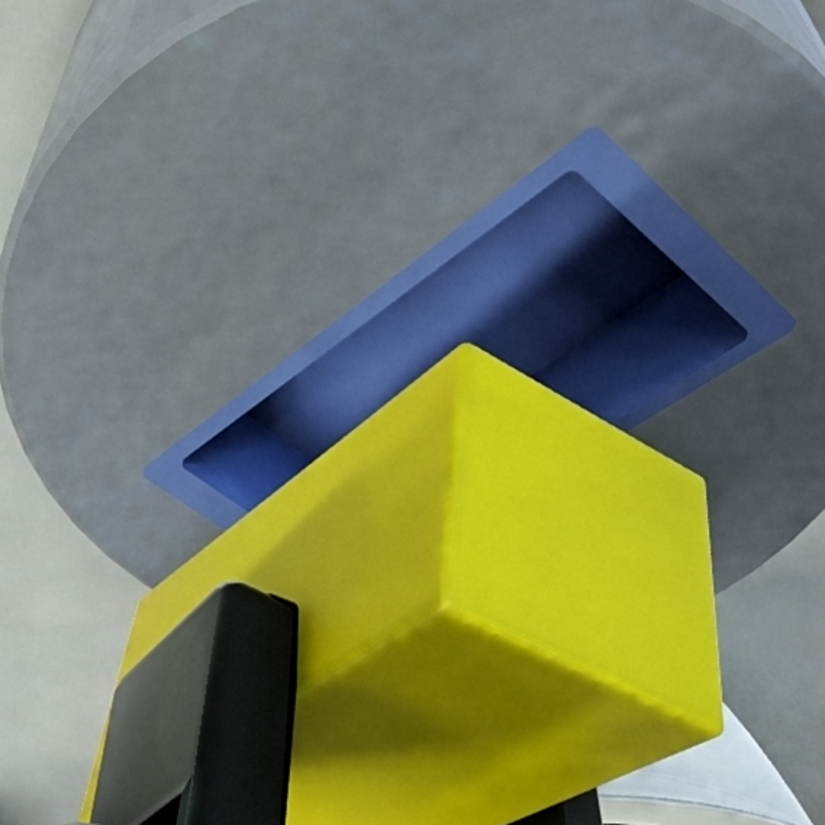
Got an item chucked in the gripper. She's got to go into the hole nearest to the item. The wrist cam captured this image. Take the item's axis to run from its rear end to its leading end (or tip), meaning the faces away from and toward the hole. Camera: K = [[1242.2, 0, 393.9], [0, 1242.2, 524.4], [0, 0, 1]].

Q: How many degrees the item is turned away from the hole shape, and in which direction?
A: 9° counterclockwise

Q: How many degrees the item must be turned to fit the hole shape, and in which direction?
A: 9° clockwise

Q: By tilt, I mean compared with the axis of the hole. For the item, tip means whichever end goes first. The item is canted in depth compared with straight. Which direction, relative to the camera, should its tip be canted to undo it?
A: Away from the camera

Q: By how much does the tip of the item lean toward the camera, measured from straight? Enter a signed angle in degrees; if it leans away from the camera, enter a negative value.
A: 5°

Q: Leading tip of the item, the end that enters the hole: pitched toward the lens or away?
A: Toward the lens

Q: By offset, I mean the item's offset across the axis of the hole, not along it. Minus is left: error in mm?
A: -7.2 mm

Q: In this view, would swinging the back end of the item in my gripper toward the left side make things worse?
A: Yes

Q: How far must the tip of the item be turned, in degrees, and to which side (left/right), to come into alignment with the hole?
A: 6 degrees, left
